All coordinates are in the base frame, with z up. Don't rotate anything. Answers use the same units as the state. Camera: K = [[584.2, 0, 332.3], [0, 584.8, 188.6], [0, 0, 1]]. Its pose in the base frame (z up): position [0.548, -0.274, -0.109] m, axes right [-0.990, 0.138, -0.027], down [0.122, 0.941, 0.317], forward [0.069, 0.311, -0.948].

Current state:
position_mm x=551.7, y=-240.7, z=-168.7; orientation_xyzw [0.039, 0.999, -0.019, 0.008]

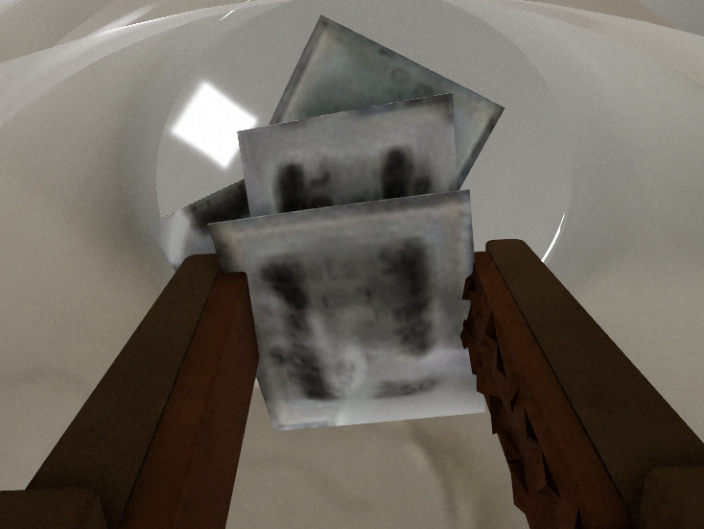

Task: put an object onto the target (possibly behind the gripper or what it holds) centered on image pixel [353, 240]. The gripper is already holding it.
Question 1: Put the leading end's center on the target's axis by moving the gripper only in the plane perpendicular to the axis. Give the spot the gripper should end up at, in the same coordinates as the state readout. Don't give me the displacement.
x=551.4, y=-247.2, z=-168.7

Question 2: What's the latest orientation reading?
[0.039, 0.999, -0.019, 0.008]

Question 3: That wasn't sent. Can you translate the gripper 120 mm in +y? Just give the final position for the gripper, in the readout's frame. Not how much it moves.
x=551.7, y=-120.7, z=-168.7
